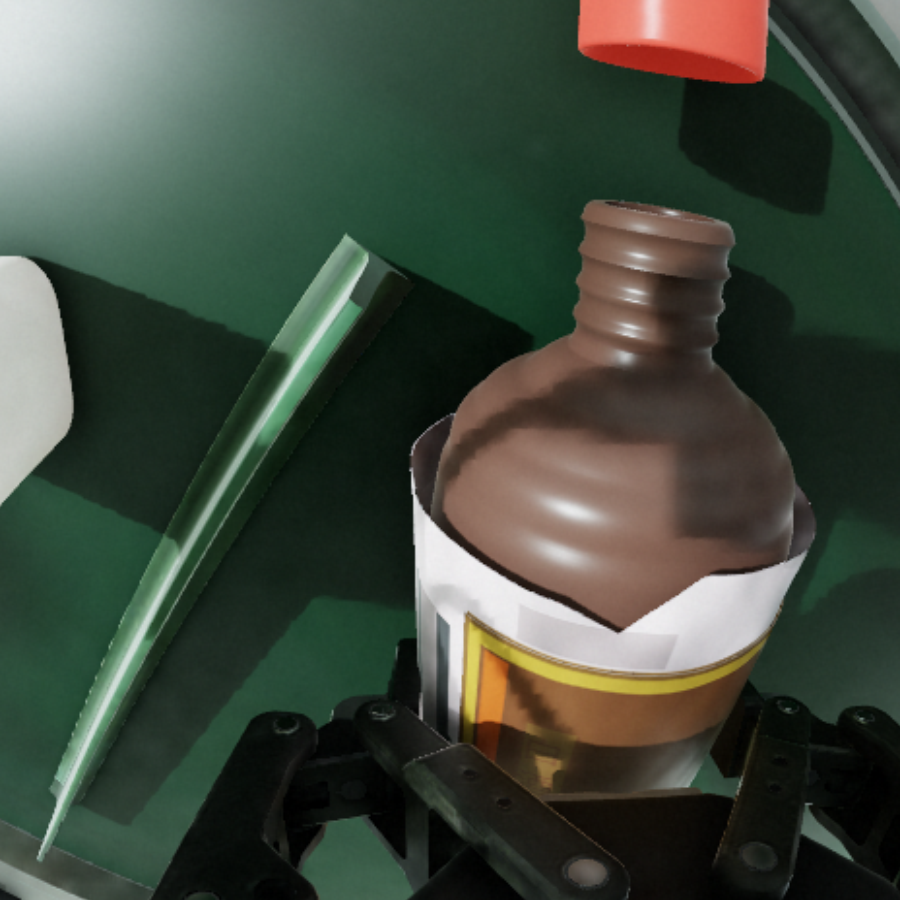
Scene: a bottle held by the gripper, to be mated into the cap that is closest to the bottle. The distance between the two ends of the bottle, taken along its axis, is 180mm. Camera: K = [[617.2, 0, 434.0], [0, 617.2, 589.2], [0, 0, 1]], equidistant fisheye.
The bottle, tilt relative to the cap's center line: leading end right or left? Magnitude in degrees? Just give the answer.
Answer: 0°
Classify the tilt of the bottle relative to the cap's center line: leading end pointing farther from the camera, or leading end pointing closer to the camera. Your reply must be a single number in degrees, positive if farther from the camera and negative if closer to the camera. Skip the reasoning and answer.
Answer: 0
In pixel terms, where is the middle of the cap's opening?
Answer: [671, 63]
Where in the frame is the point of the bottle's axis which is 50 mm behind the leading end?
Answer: [619, 483]
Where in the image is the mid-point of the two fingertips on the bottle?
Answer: [556, 658]
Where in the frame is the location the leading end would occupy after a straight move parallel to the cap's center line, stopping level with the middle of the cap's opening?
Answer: [673, 63]
